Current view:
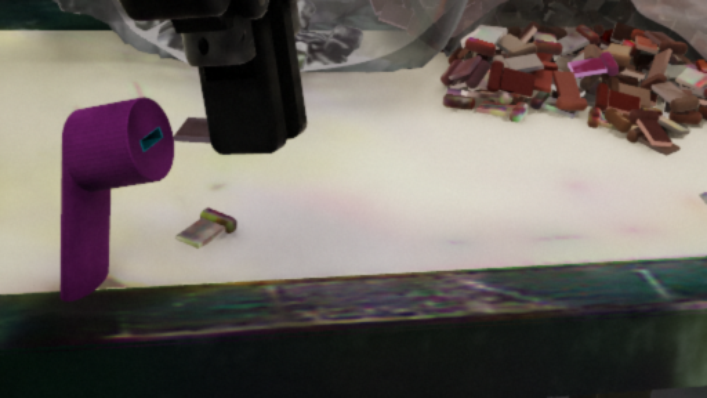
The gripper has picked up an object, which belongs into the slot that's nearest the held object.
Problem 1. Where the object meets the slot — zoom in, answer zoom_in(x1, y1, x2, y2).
zoom_in(120, 60, 260, 200)
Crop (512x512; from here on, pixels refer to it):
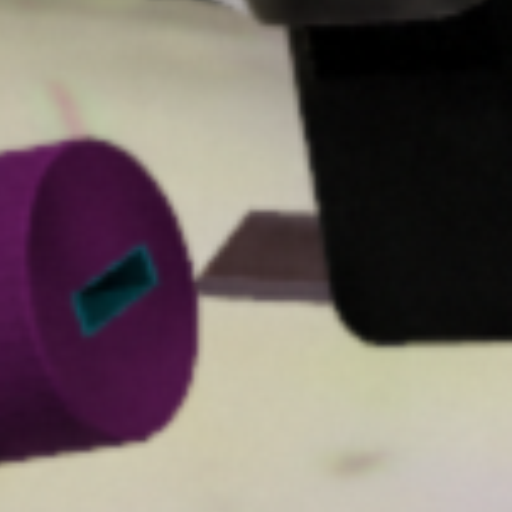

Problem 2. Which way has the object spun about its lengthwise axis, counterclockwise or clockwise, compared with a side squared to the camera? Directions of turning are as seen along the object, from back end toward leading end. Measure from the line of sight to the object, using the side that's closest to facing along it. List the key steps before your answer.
Across its leading end, its midline runs from [220, 242] to [226, 262]
Square to the camera, that would run from [224, 240] to [223, 264]
So it's rolled about 36° counterclockwise
Answer: Counterclockwise

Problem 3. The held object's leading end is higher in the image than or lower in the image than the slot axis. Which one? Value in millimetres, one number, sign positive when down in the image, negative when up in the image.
-1.5

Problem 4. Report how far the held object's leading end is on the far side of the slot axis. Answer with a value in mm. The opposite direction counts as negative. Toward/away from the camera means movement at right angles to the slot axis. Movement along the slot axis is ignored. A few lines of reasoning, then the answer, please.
Leading end at [223, 252], slot at [115, 289]
Gap along the axis ≈ 7.7 mm
Pushed straight in, it lands at [142, 266]
Its miss has a component of 31.3 px farther from the camera
Scale that way ≈ 6.65 px/mm
Offset = 31.3 / 6.65 = 4.7 mm
Answer: 4.7

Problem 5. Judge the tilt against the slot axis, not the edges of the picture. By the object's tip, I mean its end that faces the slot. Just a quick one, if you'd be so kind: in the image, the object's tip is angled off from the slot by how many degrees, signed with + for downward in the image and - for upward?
-11°

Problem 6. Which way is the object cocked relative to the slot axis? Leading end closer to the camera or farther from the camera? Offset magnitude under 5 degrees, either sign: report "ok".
ok
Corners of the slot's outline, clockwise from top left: [76, 295], [141, 247], [153, 283], [88, 332]
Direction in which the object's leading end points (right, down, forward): [-0.92, -0.07, 0.38]
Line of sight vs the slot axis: 58 degrees
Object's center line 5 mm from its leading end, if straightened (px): [276, 243]
